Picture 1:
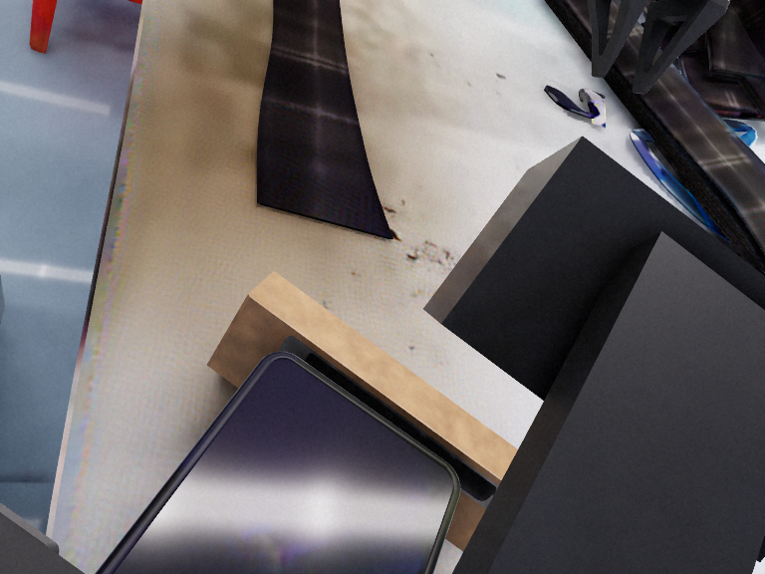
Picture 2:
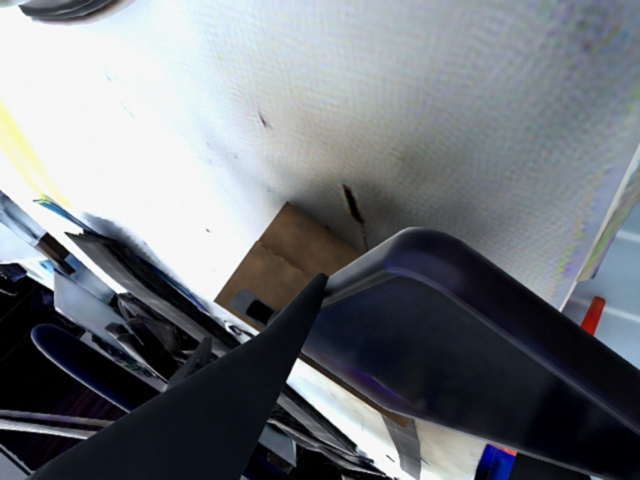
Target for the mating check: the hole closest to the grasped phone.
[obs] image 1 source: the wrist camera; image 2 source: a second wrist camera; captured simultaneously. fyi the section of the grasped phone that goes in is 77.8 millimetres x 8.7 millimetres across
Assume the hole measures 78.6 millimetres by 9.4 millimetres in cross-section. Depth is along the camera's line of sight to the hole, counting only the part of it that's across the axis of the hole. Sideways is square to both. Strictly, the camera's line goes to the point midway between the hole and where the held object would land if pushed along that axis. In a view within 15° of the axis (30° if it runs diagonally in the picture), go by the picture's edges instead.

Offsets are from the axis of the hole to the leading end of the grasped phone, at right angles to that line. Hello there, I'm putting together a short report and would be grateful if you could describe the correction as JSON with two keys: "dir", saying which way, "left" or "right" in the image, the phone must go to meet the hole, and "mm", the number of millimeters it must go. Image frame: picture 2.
{"dir": "left", "mm": 9.0}
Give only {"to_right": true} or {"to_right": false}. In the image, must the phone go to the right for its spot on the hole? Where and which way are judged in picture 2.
{"to_right": false}
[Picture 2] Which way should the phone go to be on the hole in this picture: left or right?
left
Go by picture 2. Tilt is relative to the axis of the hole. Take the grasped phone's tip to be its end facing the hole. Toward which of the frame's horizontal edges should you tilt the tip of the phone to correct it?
Toward the top edge
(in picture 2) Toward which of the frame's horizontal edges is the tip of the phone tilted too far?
Toward the bottom edge
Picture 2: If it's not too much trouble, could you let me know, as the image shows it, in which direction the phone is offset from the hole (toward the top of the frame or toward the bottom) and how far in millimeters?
Toward the bottom of the frame, 6.7 mm
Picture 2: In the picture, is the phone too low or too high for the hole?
It's too low in the picture.
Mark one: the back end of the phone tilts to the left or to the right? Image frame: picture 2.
right
